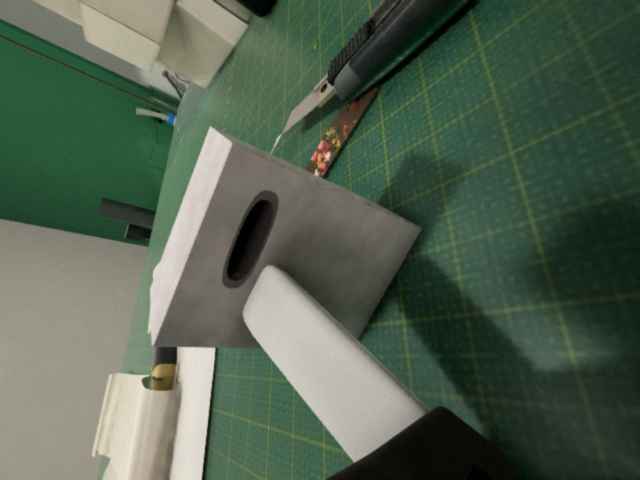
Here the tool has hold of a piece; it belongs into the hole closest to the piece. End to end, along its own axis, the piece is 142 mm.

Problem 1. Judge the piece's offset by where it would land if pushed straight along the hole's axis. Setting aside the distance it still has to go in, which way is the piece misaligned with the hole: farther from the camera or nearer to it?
Farther
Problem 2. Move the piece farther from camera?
No
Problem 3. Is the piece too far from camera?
Yes
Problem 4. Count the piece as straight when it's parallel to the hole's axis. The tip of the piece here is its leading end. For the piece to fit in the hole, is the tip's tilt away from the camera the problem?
No
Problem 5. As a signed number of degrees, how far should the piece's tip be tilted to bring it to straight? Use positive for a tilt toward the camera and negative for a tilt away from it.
-19°
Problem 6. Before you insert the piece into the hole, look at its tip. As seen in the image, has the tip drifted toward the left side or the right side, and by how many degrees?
The left side, 11 degrees
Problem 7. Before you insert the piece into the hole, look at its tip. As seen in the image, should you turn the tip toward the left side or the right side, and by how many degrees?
The right side, 11 degrees
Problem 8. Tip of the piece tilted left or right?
Left
